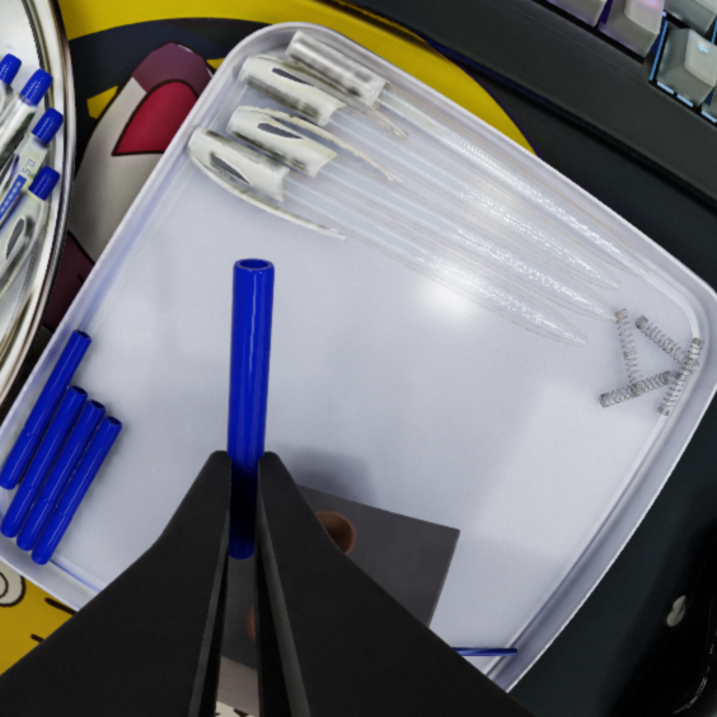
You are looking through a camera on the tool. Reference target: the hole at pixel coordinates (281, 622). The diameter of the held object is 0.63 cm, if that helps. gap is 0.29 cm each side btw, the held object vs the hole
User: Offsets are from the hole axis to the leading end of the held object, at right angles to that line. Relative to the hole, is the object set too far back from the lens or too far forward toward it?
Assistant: Too far back from the lens, 7.6 mm.

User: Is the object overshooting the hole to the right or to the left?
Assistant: left

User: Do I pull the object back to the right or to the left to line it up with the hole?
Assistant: right

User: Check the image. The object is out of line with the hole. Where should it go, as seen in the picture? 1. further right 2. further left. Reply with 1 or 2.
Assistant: 1

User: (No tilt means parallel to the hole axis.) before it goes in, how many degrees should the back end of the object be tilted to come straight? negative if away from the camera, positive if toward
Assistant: +17.1°

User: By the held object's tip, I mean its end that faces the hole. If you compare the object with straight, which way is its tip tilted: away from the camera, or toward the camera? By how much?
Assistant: Toward the camera, 17.1 degrees

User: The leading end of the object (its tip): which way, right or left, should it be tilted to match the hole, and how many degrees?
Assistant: Right, 8.0°
